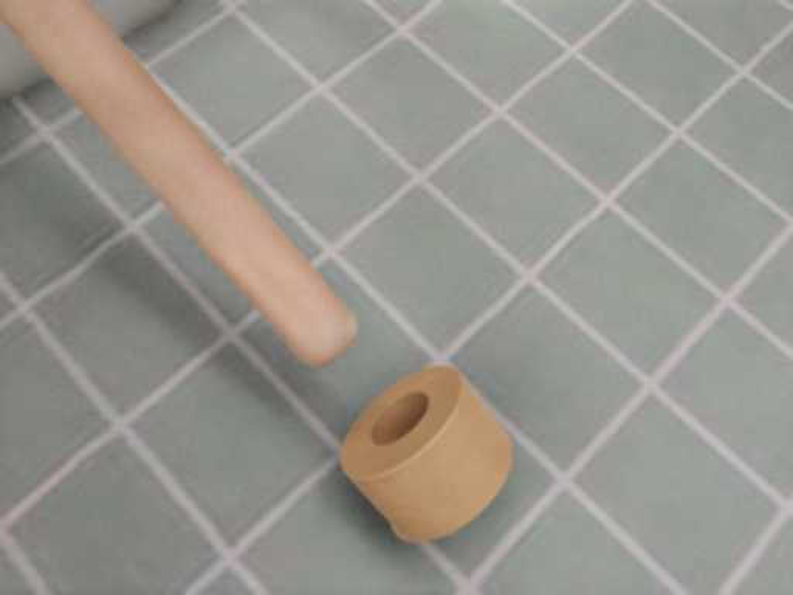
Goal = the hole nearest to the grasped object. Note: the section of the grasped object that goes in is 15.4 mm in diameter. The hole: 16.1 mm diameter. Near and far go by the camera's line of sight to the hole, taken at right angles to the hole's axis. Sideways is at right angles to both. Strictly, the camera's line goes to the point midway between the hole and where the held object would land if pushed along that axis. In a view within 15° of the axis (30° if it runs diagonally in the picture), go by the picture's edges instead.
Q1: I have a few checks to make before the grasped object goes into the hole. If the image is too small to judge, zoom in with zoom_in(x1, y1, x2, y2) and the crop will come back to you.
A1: zoom_in(180, 170, 510, 500)
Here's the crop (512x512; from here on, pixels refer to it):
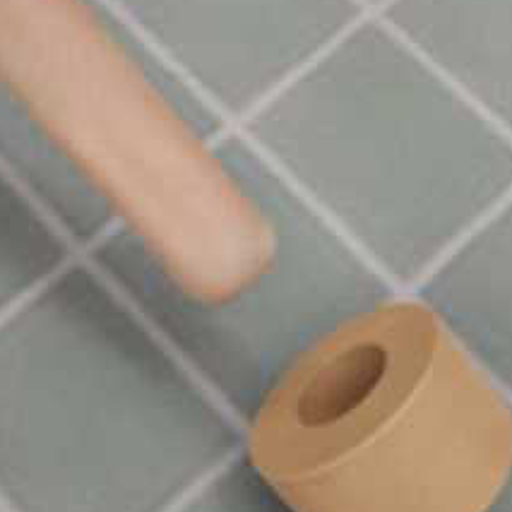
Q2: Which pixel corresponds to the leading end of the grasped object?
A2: [246, 279]
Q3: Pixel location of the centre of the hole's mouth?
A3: [341, 384]
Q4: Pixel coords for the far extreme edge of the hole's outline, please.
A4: [325, 365]
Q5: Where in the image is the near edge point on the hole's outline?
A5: [358, 404]
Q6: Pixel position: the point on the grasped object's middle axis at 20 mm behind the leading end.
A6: [155, 174]
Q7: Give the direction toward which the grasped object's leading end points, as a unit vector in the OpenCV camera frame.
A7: [0.62, 0.75, 0.22]
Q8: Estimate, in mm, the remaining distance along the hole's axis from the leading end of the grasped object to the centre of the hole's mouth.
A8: 20 mm
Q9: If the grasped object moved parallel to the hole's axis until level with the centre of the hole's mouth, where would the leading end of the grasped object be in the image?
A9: [326, 374]
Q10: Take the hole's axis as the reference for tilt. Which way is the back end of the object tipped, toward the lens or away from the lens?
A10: Away from the lens
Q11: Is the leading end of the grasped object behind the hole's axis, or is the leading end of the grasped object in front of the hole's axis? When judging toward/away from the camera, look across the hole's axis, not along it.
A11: Behind
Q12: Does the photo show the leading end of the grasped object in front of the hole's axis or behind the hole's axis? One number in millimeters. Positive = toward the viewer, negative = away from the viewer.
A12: -6
